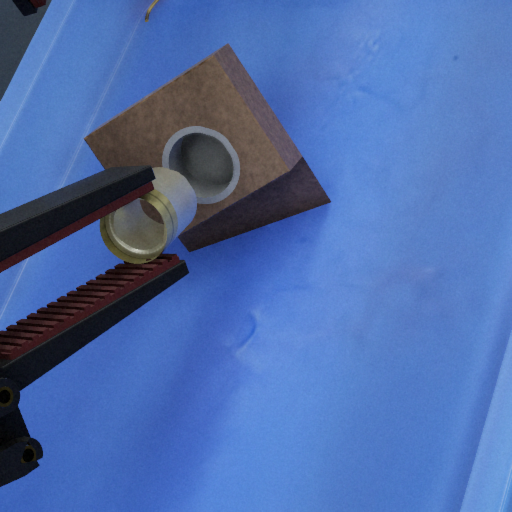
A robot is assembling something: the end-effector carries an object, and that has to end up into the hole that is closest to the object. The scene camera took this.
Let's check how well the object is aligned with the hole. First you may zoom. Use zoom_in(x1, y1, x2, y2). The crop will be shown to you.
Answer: zoom_in(90, 70, 260, 240)
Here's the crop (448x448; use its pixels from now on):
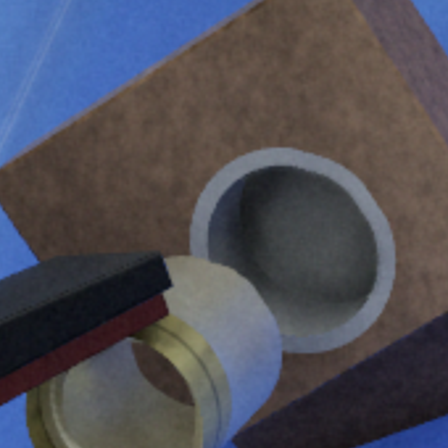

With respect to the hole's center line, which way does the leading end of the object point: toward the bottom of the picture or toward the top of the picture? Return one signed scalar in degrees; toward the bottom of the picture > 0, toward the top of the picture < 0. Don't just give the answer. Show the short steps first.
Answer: Leading end at (196, 341)
30 mm back along its center line: (113, 422)
If it were straight, that would be at (114, 423)
The difference has a component of 1.3 px toward the top of the picture
At about 7.69 px/mm, that's 1.3 / 7.69 = 0.2 mm
Its tail end leans asin(0.2 / 30) = 0° that way
=> 0

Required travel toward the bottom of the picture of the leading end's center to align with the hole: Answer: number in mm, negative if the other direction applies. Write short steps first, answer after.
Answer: Leading end at (196, 341), hole at (292, 251)
Gap along the axis ≈ 32.1 mm
Pushed straight in, it lands at (275, 262)
Its miss has a component of 13.1 px toward the bottom of the picture
Scale that way ≈ 7.05 px/mm
Offset = 13.1 / 7.05 = 1.9 mm
=> -1.9

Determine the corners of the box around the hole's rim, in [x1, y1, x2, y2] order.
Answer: [207, 165, 377, 336]

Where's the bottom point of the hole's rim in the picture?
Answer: (293, 335)

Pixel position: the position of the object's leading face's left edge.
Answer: (110, 332)

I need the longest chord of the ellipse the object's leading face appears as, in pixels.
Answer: 183

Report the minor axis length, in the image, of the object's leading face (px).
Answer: 160

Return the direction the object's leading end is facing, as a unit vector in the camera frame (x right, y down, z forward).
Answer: [0.28, -0.36, 0.89]
